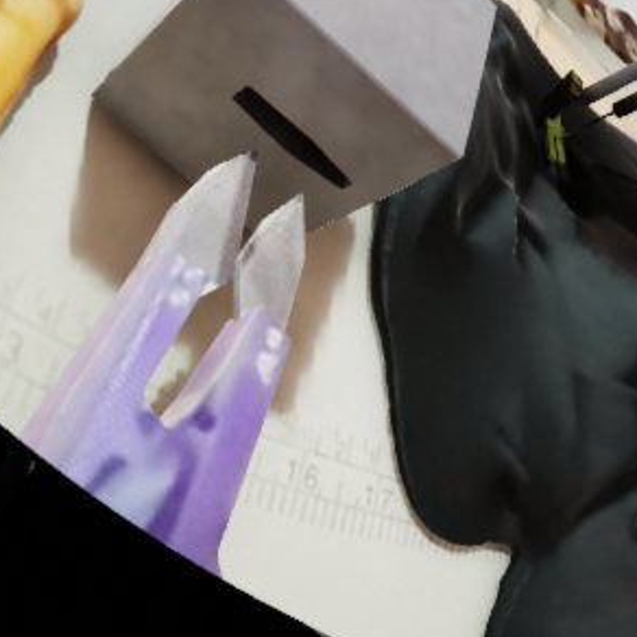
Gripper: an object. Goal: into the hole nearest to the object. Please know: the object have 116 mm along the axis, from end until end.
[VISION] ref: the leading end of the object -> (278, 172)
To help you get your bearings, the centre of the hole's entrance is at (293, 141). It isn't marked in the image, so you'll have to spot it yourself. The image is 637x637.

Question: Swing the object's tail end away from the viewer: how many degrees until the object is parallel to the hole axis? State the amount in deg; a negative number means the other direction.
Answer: +16
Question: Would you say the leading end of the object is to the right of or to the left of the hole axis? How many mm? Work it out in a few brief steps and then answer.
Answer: Leading end at (278, 172), hole at (293, 141)
Gap along the axis ≈ 9.0 mm
Pushed straight in, it lands at (294, 140)
Its miss has a component of 0.2 px to the right
Scale that way ≈ 5.02 px/mm
Offset = 0.2 / 5.02 = 0.0 mm
Final answer: 0.0 mm
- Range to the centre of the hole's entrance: 14.6 cm
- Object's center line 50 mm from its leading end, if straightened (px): (162, 396)
